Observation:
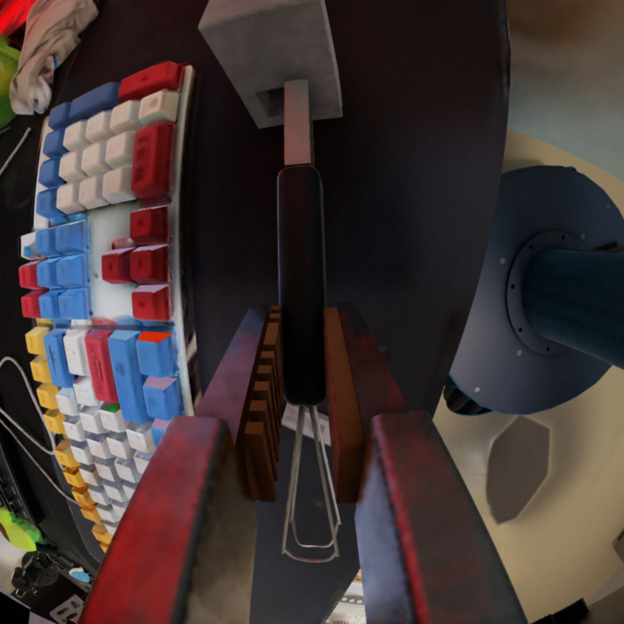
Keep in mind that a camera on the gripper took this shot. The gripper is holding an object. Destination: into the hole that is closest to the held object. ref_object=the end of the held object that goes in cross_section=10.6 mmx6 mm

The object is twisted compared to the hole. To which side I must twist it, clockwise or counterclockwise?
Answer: Counterclockwise
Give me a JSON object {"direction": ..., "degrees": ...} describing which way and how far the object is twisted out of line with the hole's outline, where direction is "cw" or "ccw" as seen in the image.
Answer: {"direction": "cw", "degrees": 4}
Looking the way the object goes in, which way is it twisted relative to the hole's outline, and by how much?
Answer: Clockwise, 4°
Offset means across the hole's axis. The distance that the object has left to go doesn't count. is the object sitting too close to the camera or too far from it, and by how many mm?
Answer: too close to the camera, 12.6 mm
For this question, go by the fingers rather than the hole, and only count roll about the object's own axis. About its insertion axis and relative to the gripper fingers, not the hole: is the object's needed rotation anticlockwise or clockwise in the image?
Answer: clockwise
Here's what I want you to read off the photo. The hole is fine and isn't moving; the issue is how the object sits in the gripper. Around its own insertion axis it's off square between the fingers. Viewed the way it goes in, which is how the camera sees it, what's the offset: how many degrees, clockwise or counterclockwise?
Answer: 7 degrees counterclockwise
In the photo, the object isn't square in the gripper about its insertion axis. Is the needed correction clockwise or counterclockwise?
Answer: Clockwise
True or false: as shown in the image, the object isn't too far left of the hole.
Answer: True
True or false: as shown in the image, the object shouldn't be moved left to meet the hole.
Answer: False
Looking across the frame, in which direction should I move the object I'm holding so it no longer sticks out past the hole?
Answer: To the left.
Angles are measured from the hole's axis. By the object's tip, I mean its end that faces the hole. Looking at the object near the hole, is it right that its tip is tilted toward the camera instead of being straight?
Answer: Yes
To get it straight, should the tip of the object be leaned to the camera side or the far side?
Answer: Lean it 6° to the far side.
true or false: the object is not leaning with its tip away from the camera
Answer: true
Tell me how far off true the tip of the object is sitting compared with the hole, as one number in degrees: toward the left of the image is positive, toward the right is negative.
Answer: 2°
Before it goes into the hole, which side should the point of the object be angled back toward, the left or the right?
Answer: It should be angled back toward the right.
